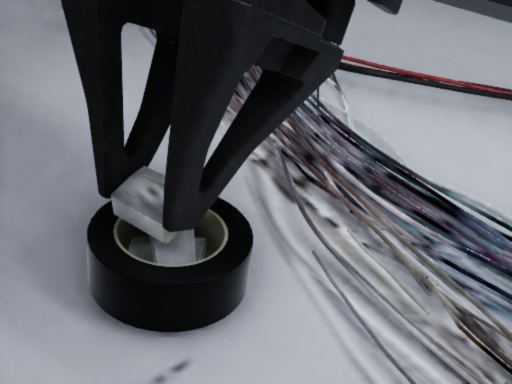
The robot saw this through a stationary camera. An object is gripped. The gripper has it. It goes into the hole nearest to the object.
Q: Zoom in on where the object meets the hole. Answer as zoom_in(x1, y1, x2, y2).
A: zoom_in(10, 130, 250, 370)
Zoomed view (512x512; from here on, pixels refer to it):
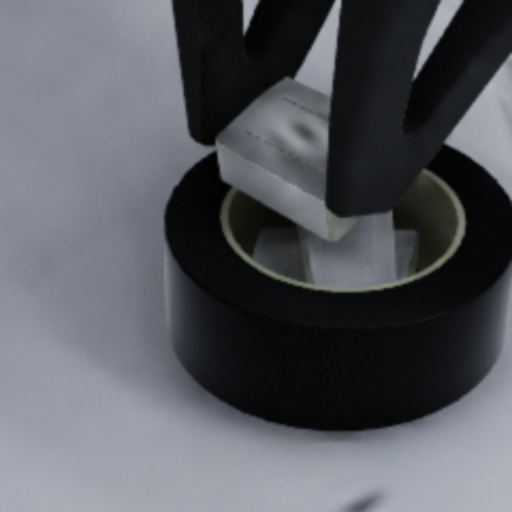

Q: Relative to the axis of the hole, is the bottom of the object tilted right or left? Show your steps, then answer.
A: Bottom at (309, 175)
10 mm back along its center line: (304, 128)
If it were straight, that would be at (311, 124)
The difference has a component of 6.8 px left
At about 6.33 px/mm, that's 6.8 / 6.33 = 1.1 mm
Its rear end leans asin(1.1 / 10) = 6° that way, so its bottom points right
Answer: right

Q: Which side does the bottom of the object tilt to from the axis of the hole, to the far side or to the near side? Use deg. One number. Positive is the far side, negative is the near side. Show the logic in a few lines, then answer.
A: Bottom at (309, 175)
10 mm back along its center line: (304, 128)
If it were straight, that would be at (311, 124)
The difference has a component of 3.2 px to the near side
At about 3.41 px/mm, that's 3.2 / 3.41 = 0.9 mm
Its rear end leans asin(0.9 / 10) = 5° that way, so its bottom points to the far side
Answer: 5

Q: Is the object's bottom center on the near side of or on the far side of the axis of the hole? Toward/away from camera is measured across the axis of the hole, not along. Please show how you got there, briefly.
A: Bottom at (309, 175), hole at (344, 214)
Gap along the axis ≈ 3.9 mm
Pushed straight in, it lands at (308, 195)
Its miss has a component of 17.8 px to the far side
Scale that way ≈ 3.59 px/mm
Offset = 17.8 / 3.59 = 5.0 mm
Answer: far side
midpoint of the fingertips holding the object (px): (288, 176)
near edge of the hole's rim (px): (342, 287)
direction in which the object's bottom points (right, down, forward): [-0.01, 0.78, 0.63]
